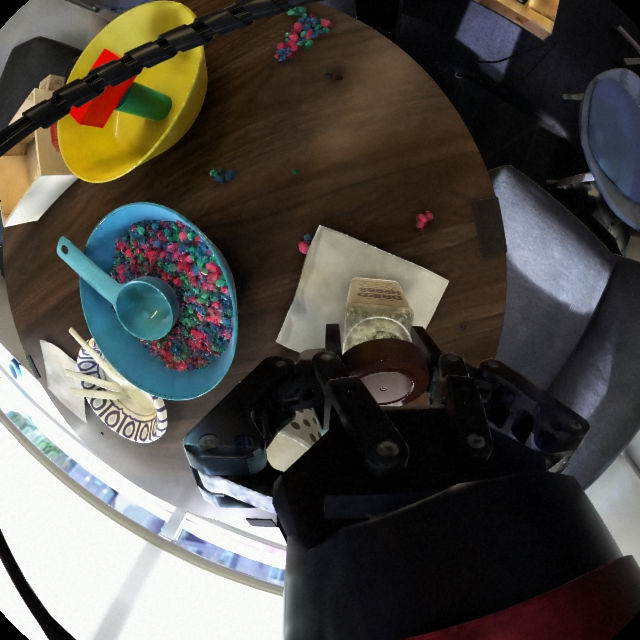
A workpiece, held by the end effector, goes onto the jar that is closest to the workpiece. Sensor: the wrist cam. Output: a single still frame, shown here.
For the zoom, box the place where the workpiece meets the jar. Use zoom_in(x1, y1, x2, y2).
zoom_in(310, 270, 480, 440)
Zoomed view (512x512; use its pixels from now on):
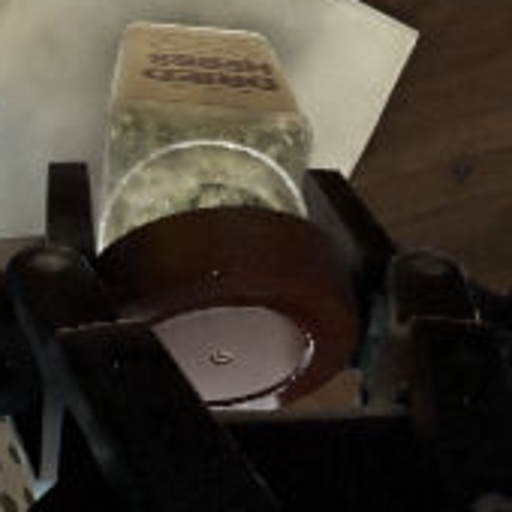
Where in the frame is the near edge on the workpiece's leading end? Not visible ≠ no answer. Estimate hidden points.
[207, 204]
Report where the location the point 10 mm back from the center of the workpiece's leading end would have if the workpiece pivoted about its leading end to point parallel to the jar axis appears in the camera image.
[217, 326]
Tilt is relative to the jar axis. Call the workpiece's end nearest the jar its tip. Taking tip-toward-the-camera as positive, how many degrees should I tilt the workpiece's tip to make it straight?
-24.8 degrees
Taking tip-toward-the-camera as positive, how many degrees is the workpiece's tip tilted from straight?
24.8 degrees
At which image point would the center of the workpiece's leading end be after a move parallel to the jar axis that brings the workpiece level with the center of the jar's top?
[211, 260]
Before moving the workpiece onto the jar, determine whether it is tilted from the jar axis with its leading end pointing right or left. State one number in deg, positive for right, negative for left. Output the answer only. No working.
-1.3
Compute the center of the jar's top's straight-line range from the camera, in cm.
16.0 cm
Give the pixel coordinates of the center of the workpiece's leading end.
[214, 294]
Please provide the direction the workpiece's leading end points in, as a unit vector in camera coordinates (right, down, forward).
[0.03, -0.70, 0.71]
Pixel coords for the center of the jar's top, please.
[208, 266]
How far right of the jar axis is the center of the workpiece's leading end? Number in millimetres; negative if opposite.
0.6
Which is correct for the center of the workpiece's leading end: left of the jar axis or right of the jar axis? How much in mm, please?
Right, 0.6 mm
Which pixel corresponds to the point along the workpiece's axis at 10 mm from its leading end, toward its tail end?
[220, 345]
